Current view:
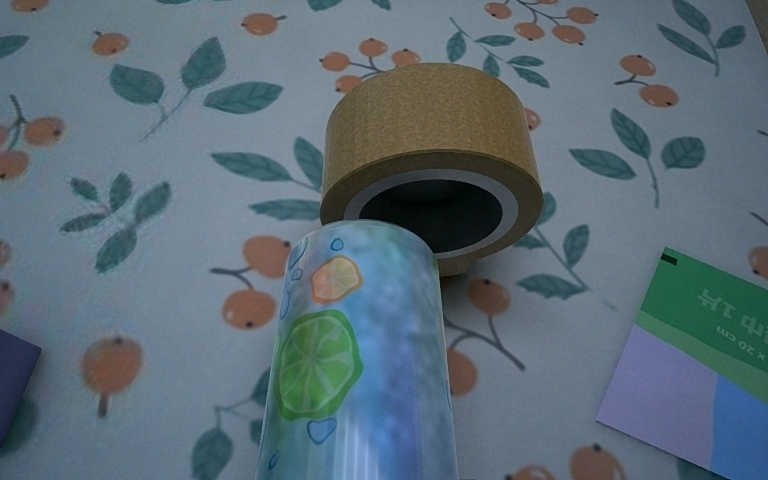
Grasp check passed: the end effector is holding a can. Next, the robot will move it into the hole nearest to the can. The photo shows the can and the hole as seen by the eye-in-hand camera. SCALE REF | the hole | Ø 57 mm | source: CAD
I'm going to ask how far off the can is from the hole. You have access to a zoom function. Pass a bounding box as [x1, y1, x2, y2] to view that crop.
[130, 30, 580, 480]
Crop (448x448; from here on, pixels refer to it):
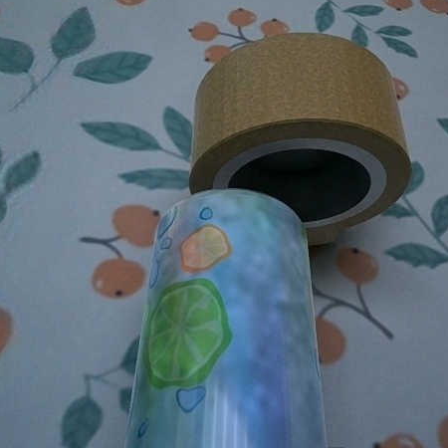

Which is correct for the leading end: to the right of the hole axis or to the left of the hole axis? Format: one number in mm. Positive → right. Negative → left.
-26

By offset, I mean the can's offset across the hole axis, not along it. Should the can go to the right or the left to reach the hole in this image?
The right

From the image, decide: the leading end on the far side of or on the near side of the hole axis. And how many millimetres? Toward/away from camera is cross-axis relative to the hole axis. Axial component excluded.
3 mm to the near side

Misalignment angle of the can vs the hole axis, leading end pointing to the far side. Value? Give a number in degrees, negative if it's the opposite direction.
8
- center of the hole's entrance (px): (298, 191)
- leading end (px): (231, 228)
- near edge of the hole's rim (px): (302, 148)
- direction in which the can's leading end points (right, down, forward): [-0.01, -0.80, 0.60]
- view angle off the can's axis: 56 degrees
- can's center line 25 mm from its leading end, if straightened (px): (230, 291)
